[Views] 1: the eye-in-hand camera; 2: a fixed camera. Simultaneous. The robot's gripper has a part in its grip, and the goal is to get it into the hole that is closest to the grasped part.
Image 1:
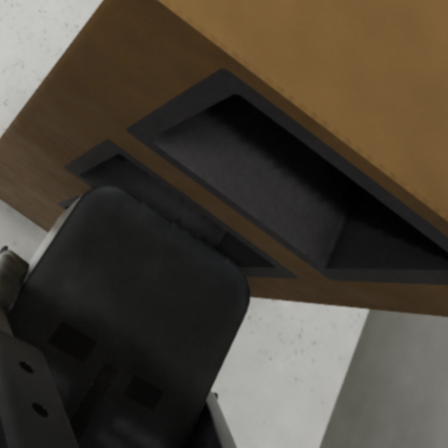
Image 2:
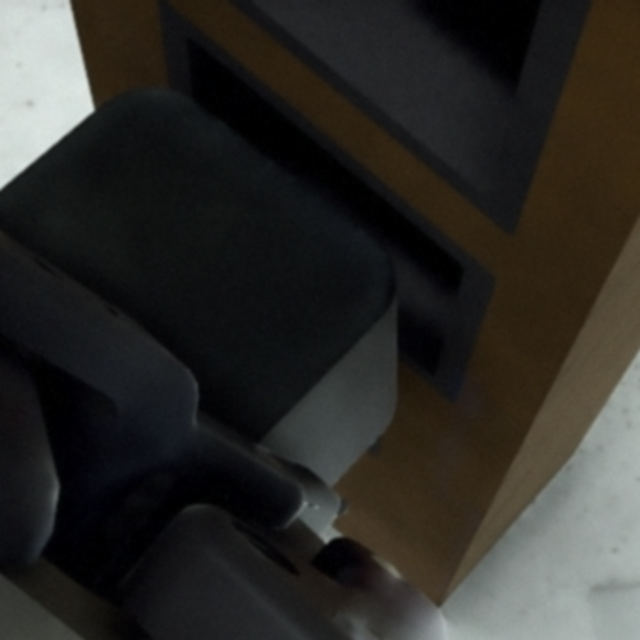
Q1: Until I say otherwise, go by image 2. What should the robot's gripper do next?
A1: Turn the part 5 degrees clockwise, as seen from its back end. Then push it straight in.
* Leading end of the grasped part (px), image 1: (159, 233)
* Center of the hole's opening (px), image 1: (168, 216)
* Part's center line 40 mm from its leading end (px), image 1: (75, 380)
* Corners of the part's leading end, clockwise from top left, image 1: (85, 201), (114, 178), (251, 272), (196, 277)
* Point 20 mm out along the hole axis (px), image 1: (130, 284)
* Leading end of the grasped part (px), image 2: (296, 241)
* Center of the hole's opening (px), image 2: (320, 220)
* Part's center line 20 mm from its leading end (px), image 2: (197, 335)
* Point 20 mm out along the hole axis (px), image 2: (224, 312)
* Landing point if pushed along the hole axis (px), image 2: (320, 218)
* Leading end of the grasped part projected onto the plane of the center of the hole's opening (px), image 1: (169, 216)
